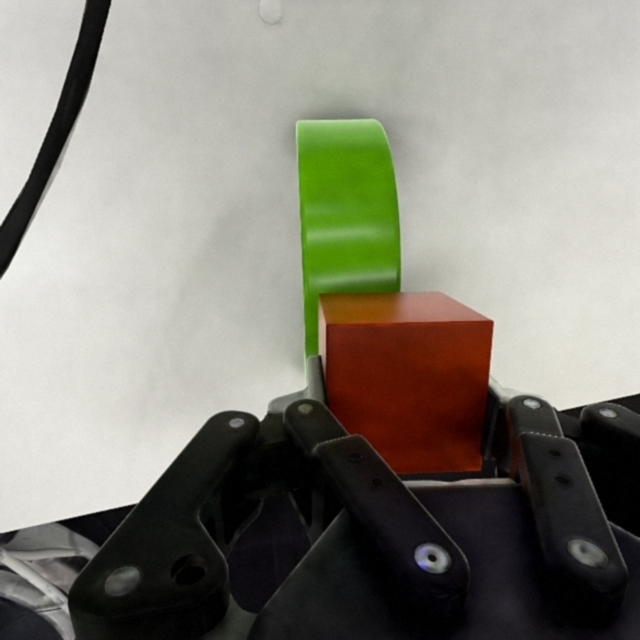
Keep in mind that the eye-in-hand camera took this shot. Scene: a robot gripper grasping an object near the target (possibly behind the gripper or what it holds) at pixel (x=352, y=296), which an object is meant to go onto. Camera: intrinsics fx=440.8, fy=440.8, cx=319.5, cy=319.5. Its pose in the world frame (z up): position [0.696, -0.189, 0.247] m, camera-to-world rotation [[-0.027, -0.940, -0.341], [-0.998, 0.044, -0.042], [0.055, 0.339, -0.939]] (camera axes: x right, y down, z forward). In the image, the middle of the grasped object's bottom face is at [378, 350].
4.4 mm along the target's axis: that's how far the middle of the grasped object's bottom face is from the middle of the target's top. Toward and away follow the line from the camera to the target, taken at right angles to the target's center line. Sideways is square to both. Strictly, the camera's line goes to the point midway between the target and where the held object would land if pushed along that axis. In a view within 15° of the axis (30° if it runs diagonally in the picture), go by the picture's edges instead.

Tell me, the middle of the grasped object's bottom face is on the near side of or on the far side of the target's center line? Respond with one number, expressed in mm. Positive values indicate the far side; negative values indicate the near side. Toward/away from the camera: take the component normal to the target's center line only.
25

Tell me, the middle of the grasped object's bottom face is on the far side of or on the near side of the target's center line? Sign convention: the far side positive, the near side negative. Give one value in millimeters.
25

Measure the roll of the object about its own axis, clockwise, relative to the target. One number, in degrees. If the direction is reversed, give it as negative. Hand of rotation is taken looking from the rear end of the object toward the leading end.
1.3

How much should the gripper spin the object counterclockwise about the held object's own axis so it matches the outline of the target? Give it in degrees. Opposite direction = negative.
1.3

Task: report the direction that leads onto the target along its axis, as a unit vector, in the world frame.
[0.00, 0.00, -1.00]

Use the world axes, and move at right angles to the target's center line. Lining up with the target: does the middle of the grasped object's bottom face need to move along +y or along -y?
+y

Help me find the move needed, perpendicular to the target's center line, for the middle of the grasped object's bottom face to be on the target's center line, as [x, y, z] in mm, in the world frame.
[23.1, 10.2, 0.0]

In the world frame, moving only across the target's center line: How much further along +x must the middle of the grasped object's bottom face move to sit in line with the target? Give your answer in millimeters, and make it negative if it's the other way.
23

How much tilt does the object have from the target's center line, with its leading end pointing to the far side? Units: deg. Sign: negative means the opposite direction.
6.0

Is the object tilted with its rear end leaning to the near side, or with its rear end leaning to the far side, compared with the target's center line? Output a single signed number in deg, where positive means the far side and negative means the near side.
-6.0

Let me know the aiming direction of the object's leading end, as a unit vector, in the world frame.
[-0.11, 0.00, -0.99]
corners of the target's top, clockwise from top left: [302, 269], [402, 265], [399, 322], [305, 326]
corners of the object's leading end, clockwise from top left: [317, 293], [440, 290], [434, 404], [318, 407]
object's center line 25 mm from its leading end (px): [390, 371]
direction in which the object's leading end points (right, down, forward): [-0.05, -0.23, 0.97]
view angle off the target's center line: 18.3°
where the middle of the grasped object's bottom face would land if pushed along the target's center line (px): [376, 346]
